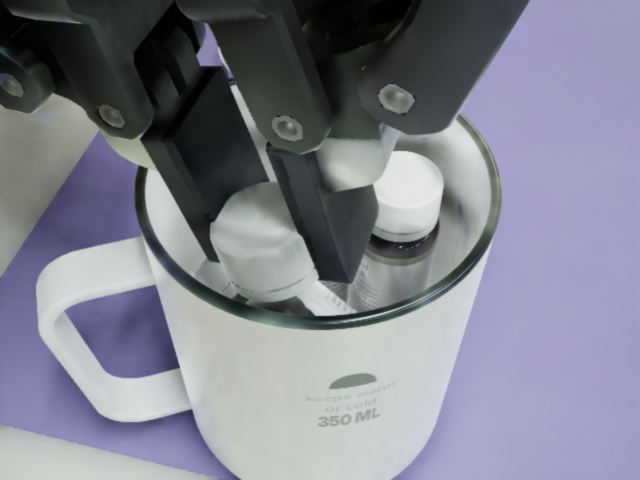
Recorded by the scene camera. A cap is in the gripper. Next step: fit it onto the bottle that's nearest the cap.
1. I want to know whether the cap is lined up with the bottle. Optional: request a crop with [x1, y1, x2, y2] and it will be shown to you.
[160, 170, 370, 380]
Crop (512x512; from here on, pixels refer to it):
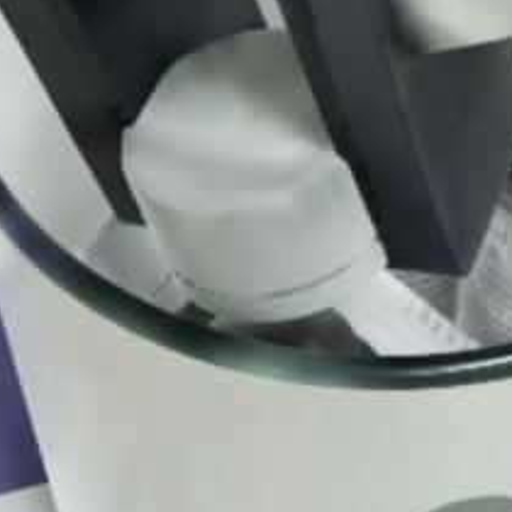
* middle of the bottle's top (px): [277, 360]
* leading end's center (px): [288, 224]
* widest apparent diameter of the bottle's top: 170 px
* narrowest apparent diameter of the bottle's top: 141 px
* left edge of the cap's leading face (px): [167, 251]
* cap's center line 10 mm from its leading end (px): [256, 143]
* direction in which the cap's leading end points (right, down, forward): [0.22, 0.67, 0.71]
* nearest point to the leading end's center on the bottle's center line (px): [267, 222]
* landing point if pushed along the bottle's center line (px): [296, 362]

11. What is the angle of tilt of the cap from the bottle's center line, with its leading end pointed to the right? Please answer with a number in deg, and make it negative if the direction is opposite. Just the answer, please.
12.8

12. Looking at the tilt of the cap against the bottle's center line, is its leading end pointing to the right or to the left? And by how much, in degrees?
12.8° right

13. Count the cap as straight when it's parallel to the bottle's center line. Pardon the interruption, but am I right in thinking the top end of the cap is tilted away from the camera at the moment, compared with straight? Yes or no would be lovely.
Yes

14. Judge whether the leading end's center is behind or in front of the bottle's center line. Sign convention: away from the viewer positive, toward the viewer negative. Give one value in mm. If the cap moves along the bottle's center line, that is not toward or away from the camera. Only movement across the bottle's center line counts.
-0.4

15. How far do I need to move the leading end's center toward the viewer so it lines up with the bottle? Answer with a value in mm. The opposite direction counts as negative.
-0.4

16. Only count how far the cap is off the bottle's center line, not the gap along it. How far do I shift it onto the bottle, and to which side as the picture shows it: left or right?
1.8 mm to the left
